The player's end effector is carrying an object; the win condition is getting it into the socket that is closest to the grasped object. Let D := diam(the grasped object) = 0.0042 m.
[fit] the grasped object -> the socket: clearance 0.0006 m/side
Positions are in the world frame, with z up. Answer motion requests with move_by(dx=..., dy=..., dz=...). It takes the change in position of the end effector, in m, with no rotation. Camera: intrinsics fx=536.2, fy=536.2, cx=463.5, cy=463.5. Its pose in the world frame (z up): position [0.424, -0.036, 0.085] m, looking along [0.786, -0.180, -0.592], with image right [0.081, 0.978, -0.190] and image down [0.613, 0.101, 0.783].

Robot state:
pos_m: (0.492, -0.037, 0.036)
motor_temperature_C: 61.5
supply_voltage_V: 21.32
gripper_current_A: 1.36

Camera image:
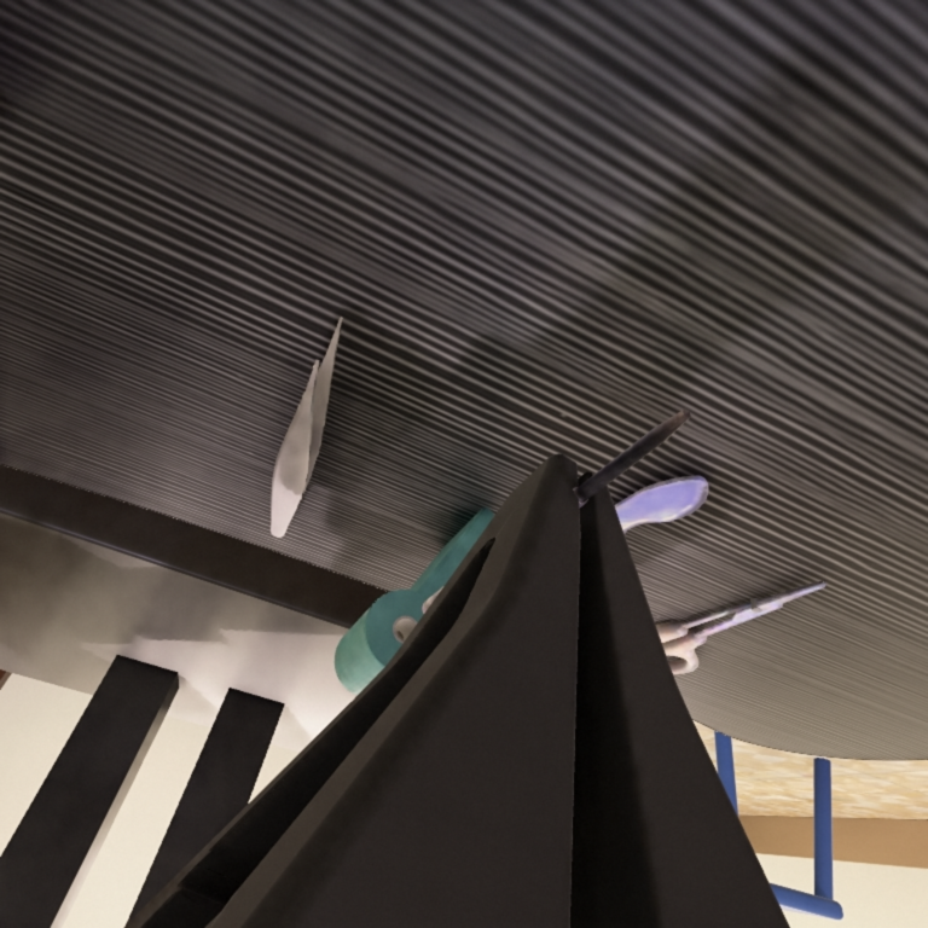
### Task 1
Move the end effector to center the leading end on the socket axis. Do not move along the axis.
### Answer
move_by(dx=0.001, dy=0.001, dz=-0.002)
